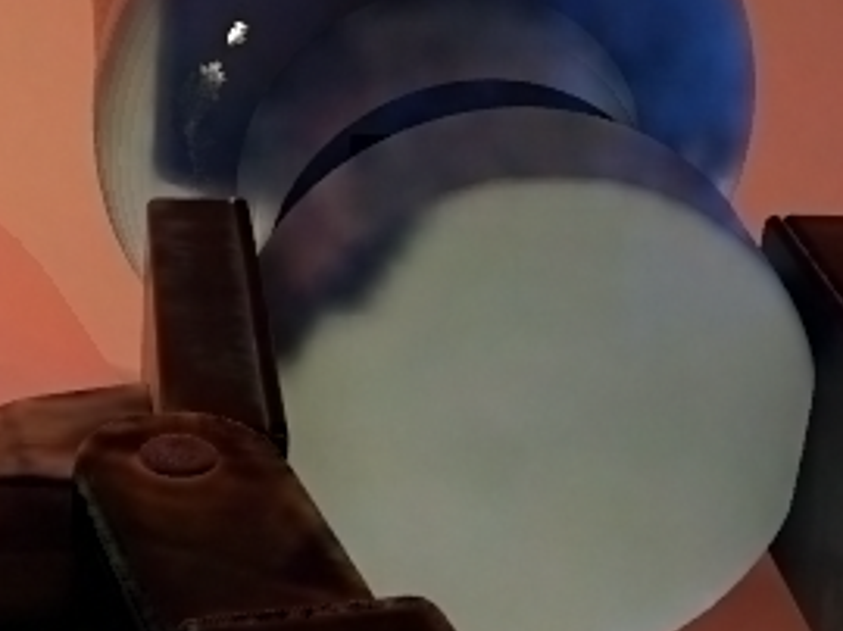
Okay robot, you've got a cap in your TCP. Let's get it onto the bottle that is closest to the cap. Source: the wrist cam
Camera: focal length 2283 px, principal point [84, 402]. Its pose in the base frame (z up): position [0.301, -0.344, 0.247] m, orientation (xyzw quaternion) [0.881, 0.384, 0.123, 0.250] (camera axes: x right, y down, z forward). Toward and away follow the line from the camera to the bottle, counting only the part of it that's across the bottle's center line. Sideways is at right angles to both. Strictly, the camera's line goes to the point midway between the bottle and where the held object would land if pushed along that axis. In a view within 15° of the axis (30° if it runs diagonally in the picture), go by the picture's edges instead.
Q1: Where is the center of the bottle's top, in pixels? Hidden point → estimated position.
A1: [469, 266]
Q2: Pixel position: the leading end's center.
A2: [497, 363]
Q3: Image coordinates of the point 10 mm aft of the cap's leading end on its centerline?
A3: [521, 429]
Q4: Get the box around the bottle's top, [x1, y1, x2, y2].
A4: [266, 80, 674, 436]
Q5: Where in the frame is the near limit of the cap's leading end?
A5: [415, 126]
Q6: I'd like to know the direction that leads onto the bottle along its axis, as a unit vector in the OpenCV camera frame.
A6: [-0.02, -0.53, 0.85]
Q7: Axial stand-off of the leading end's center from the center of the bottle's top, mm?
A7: 11 mm
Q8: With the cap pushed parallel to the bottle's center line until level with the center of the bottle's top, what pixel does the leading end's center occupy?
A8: [471, 288]
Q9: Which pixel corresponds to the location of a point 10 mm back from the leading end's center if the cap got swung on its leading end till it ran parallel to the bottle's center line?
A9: [523, 439]
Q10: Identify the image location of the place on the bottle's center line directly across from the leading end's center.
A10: [495, 340]
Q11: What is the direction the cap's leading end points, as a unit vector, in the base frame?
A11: [0.07, -0.04, -1.00]
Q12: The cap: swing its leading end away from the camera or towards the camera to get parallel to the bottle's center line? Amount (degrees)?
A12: 4 degrees towards
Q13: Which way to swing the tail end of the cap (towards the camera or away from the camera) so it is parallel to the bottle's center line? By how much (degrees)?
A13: 4 degrees away
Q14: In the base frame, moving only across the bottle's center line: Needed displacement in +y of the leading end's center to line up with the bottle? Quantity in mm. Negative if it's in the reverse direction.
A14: 1
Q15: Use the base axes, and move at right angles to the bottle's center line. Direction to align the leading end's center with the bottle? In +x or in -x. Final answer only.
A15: -x
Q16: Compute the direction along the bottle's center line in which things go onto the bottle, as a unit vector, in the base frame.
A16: [0.00, 0.00, -1.00]
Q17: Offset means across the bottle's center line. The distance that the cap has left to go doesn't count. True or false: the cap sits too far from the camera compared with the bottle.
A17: True
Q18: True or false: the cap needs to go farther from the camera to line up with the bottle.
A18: False
